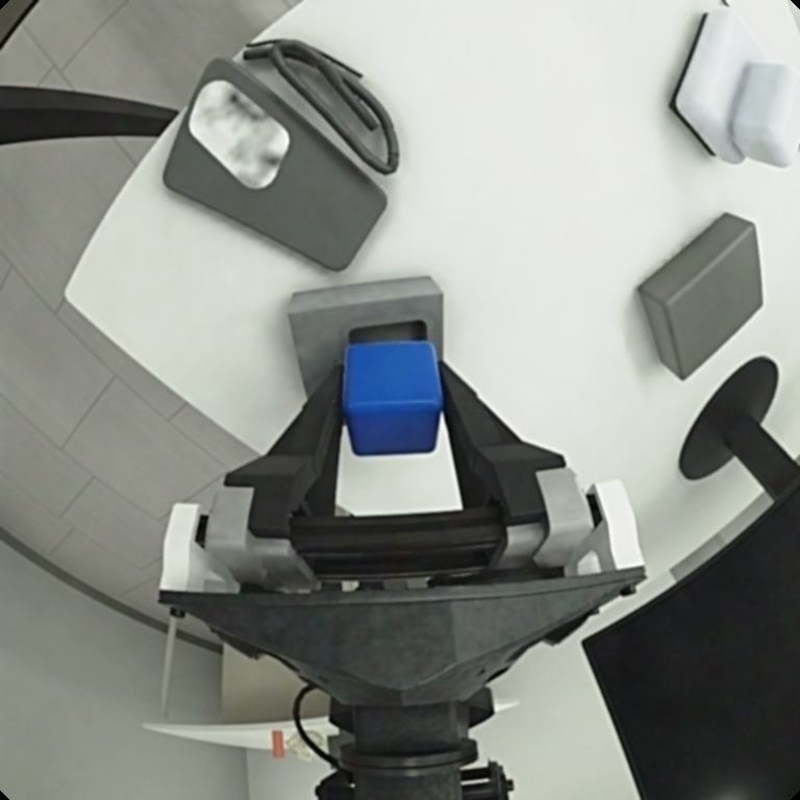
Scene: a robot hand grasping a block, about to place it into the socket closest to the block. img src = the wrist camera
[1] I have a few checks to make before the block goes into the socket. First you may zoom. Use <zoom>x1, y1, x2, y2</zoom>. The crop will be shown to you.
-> <zoom>290, 240, 500, 450</zoom>
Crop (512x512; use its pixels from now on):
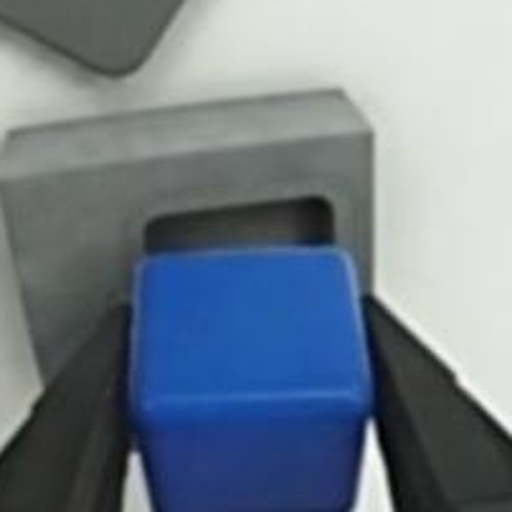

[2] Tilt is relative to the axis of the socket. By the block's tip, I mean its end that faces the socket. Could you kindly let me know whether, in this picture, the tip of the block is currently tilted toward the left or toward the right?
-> The tip is tilted toward the right.

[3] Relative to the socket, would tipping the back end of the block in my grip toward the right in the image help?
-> Yes

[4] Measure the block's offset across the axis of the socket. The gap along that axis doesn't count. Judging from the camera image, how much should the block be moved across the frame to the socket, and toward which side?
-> 1 mm toward the right

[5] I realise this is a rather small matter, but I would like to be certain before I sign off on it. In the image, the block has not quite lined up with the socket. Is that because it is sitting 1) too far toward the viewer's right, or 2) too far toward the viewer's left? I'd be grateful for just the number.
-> 2

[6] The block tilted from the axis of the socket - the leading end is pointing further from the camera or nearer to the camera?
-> nearer

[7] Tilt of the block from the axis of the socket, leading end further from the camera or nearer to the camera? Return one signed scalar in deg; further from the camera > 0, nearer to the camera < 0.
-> -14

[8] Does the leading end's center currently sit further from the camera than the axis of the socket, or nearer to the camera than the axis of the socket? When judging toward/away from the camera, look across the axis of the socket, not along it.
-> nearer

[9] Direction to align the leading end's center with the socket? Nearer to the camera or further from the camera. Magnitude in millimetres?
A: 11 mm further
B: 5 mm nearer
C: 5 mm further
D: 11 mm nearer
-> C
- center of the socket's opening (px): (244, 288)
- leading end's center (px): (245, 315)
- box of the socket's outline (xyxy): [139, 193, 337, 377]
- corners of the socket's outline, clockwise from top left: (139, 217), (333, 193), (337, 352), (162, 377)
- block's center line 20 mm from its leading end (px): (249, 391)
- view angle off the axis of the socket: 31°
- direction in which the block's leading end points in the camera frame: [-0.05, -0.78, 0.63]
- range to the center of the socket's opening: 20.9 cm
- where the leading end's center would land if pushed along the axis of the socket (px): (233, 273)
